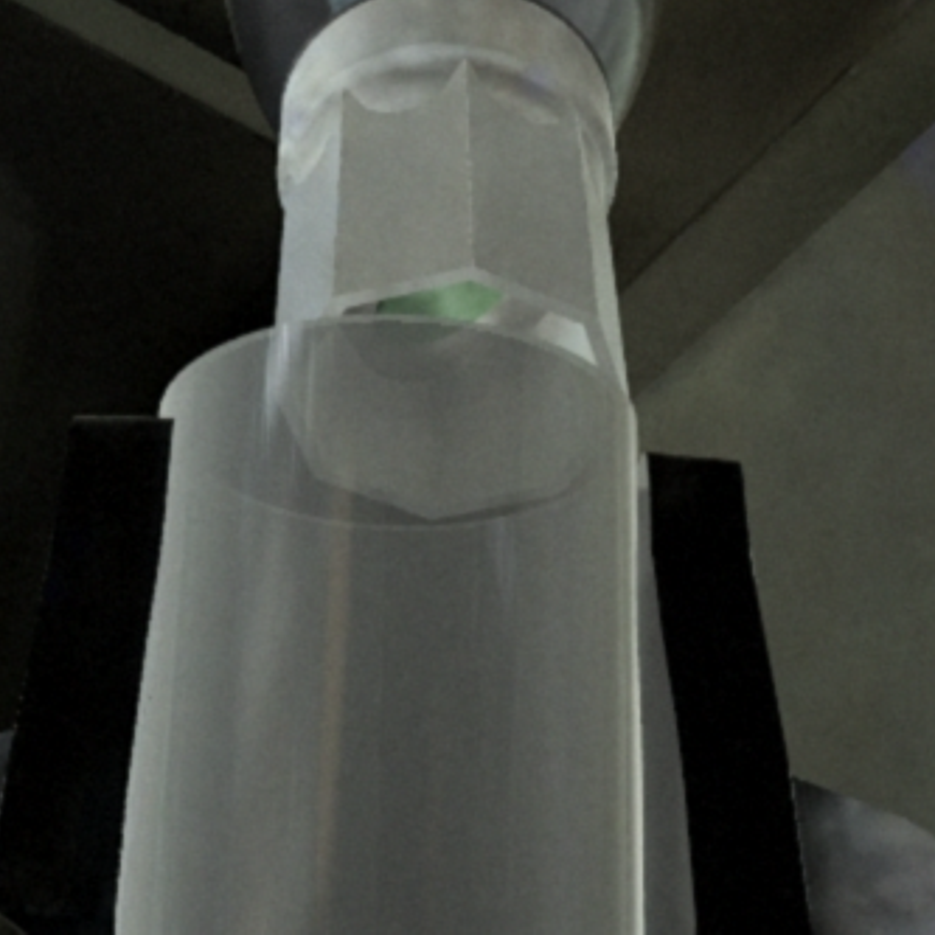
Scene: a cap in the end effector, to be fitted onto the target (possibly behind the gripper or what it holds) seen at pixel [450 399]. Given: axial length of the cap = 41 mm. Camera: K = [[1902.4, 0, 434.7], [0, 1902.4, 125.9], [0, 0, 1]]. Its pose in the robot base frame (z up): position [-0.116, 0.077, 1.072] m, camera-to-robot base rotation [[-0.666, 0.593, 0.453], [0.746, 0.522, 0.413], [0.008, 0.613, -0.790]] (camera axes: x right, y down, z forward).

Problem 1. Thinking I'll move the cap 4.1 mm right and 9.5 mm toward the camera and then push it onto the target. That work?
Not yet. That move goes the wrong way. Swing the cap's rear end 17 deg toward the camera, pivoting on its leading end. Move the cap 4.1 mm right and 9.5 mm away from the camera. Then slide it straight on.
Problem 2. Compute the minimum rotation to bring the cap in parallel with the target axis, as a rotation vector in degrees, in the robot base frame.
[10, -13, 0]
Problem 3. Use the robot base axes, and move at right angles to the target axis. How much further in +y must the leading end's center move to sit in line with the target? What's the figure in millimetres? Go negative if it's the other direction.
9.4
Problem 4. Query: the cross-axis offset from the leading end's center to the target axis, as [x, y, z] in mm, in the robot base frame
[4.4, 9.4, 0.0]
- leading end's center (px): [398, 433]
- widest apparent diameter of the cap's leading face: 478 px
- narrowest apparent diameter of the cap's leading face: 216 px
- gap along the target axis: 12.7 mm
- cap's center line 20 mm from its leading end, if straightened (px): [396, 654]
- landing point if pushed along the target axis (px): [399, 316]
